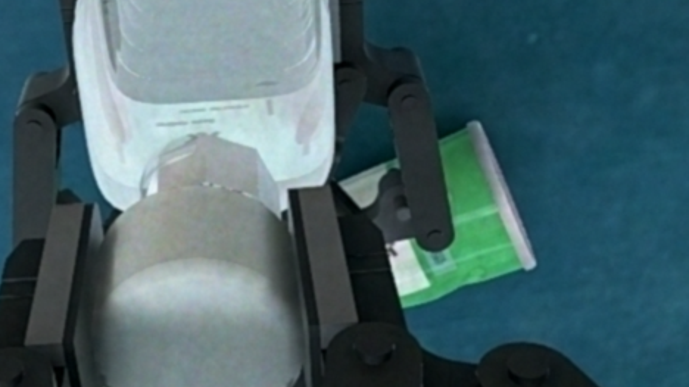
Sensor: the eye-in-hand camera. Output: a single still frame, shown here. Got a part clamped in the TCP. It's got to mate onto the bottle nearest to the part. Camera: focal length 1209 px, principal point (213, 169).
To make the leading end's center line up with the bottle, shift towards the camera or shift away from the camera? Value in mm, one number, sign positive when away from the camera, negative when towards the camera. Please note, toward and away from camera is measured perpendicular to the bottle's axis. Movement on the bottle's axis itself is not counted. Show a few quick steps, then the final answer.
Leading end at (198, 270), bottle at (211, 243)
Gap along the axis ≈ 28.7 mm
Pushed straight on, it lands at (201, 177)
Its miss has a component of 65.9 px towards the camera
Scale that way ≈ 4.59 px/mm
Offset = 65.9 / 4.59 = 14.4 mm
Answer: 14.4

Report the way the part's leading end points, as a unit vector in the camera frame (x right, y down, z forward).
[-0.01, -0.52, 0.86]

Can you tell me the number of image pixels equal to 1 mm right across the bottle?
5.4

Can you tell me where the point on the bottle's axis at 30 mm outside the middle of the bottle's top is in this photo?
(210, 346)

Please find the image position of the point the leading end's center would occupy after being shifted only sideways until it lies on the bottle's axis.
(210, 341)
